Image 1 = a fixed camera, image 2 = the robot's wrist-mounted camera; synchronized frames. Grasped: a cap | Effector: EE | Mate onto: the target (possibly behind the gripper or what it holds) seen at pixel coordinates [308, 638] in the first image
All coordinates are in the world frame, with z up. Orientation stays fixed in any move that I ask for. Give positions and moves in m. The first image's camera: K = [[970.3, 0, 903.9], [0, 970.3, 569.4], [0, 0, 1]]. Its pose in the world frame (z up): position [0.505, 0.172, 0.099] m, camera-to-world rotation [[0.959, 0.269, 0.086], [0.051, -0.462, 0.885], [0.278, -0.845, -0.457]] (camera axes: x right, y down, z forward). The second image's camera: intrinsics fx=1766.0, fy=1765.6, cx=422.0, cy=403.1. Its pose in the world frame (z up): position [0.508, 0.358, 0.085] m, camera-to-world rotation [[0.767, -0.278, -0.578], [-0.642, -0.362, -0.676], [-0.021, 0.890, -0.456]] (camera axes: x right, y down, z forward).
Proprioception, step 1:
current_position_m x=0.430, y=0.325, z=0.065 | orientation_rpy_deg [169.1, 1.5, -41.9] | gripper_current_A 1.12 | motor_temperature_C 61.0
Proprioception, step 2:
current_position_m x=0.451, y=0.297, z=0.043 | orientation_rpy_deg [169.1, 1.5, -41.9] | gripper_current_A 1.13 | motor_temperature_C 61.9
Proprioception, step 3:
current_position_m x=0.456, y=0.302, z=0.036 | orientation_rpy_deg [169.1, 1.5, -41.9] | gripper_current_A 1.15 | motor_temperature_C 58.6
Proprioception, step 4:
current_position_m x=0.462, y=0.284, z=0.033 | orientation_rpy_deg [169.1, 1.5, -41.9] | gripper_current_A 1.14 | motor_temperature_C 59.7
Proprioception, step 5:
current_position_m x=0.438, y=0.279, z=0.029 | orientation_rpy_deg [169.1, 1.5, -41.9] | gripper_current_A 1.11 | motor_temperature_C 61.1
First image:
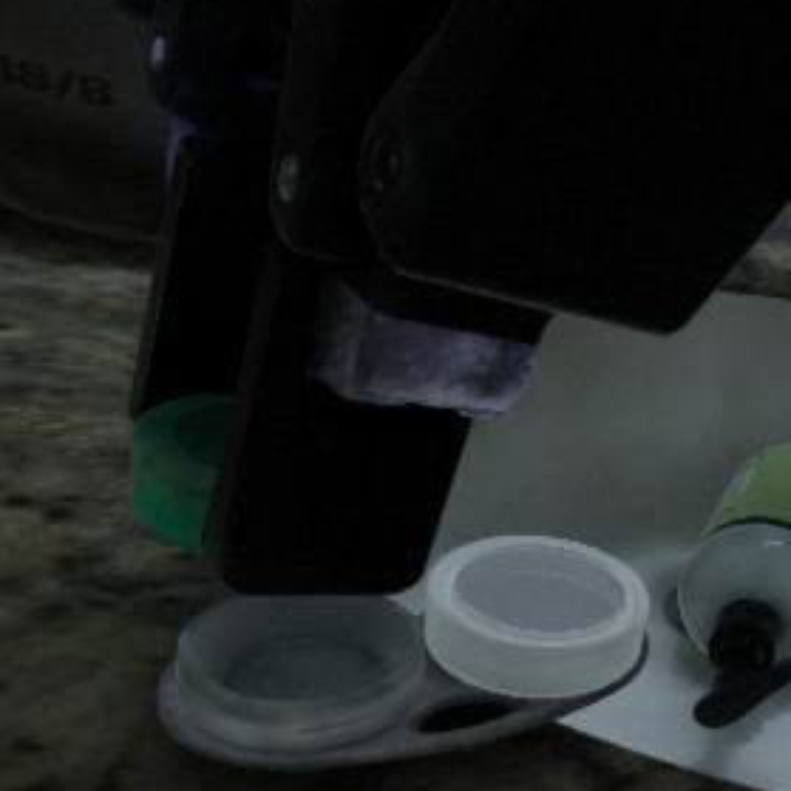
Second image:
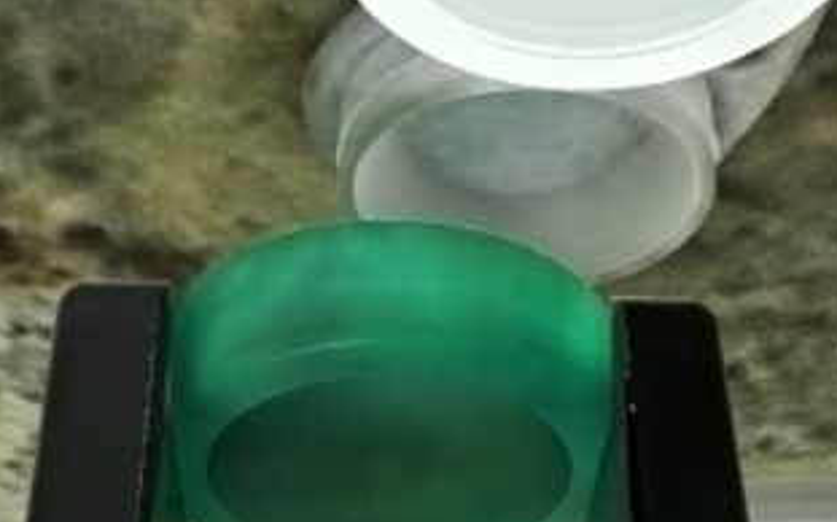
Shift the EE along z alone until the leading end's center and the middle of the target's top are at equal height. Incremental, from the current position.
x=0.000, y=0.000, z=-0.014
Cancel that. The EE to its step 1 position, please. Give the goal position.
x=0.430, y=0.325, z=0.065
